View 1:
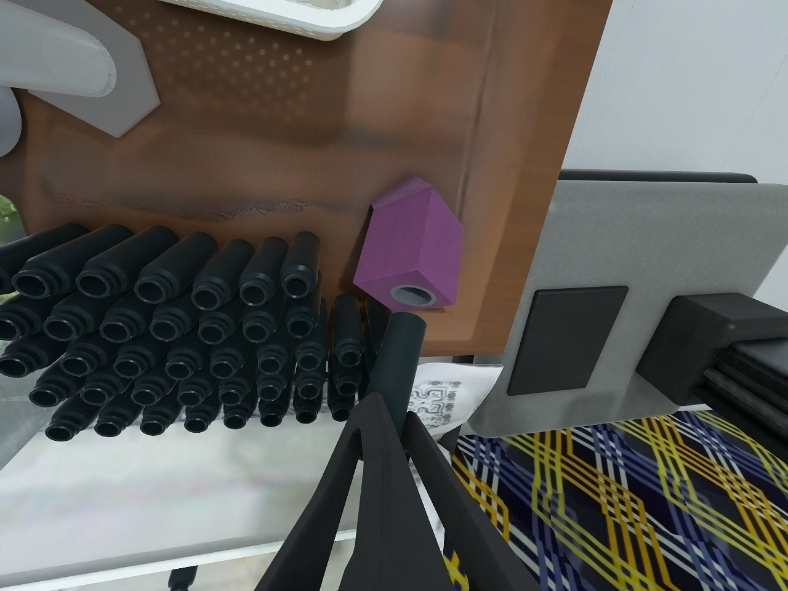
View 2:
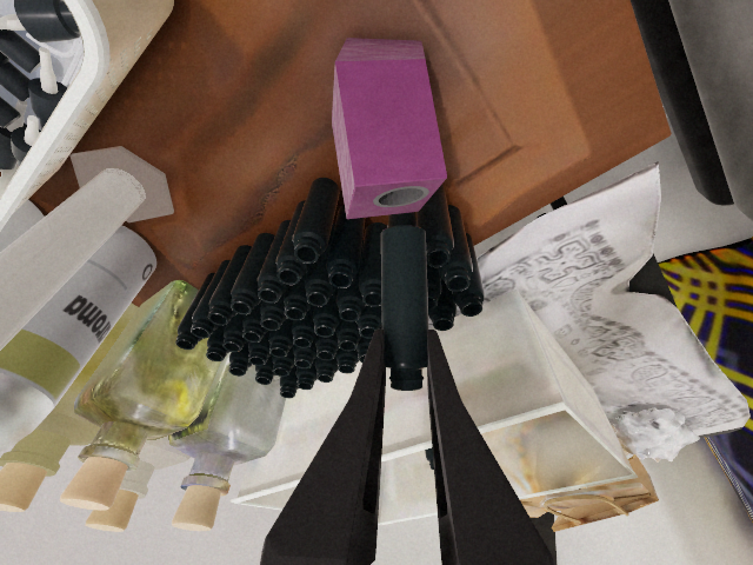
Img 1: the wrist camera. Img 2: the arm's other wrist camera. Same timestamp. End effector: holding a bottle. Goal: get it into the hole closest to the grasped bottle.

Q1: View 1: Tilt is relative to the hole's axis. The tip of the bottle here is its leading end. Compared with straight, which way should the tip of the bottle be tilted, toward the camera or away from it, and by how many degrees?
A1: Toward the camera, 8°
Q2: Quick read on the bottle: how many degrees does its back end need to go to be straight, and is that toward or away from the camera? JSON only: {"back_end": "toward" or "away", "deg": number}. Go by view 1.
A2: {"back_end": "away", "deg": 8}
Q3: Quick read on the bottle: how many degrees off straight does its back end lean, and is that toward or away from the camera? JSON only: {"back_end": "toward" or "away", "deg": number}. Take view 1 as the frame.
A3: {"back_end": "toward", "deg": 8}
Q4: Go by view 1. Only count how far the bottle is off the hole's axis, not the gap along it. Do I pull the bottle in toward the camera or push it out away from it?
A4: Push it out away from the camera, 2.7 mm.
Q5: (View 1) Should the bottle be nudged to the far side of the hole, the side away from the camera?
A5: Yes
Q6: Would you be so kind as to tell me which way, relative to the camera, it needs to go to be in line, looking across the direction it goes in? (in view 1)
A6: Away from the camera
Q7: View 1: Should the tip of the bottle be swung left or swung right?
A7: It should be swung left.
